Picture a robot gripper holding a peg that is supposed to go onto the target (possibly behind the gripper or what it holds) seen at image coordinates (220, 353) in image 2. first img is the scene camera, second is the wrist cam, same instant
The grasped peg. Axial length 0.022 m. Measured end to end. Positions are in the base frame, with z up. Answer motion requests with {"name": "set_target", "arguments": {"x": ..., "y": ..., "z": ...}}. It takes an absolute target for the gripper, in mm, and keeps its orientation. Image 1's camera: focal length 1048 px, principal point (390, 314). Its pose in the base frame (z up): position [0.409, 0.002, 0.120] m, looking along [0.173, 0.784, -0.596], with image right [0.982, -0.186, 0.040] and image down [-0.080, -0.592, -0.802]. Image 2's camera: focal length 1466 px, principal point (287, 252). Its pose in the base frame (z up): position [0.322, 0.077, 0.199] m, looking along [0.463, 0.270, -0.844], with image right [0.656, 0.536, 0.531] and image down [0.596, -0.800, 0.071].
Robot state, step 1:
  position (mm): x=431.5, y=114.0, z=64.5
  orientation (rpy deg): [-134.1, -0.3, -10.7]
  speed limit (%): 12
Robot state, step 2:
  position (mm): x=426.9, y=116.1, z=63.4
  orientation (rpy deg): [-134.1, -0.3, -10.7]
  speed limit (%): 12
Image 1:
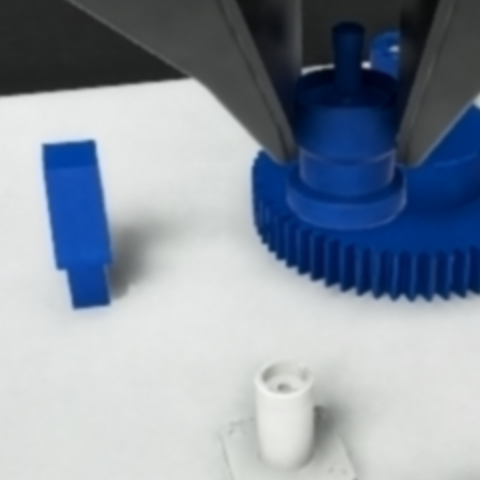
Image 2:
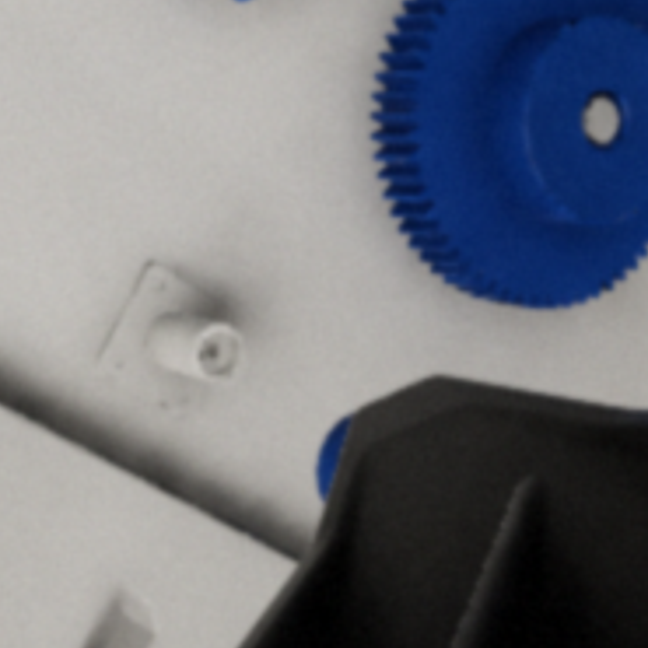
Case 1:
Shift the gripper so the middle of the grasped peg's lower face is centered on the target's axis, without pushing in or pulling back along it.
{"name": "set_target", "arguments": {"x": 419.5, "y": 122.7, "z": 63.4}}

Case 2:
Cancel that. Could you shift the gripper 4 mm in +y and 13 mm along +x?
{"name": "set_target", "arguments": {"x": 439.9, "y": 120.1, "z": 63.4}}
